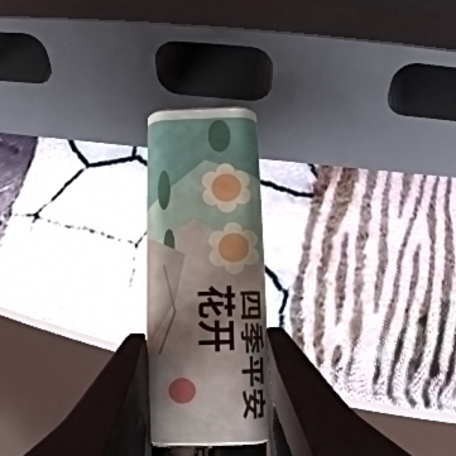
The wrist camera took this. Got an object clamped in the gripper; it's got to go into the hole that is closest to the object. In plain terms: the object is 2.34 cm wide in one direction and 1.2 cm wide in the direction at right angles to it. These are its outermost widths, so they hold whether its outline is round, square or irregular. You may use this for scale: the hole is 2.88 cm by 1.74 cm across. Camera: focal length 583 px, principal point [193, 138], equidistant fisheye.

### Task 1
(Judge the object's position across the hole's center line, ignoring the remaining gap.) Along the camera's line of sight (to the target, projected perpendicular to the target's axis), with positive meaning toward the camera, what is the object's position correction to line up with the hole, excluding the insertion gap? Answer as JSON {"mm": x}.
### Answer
{"mm": -2.6}

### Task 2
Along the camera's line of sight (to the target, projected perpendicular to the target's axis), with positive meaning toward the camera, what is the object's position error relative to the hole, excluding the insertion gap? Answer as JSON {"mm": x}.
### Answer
{"mm": 2.6}

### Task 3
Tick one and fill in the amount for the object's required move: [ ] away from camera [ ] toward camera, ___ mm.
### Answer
Away from camera, 2.6 mm

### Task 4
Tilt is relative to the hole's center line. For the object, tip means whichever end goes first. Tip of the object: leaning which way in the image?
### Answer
Left

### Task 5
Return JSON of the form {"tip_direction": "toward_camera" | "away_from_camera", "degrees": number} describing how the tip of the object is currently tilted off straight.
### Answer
{"tip_direction": "toward_camera", "degrees": 19}
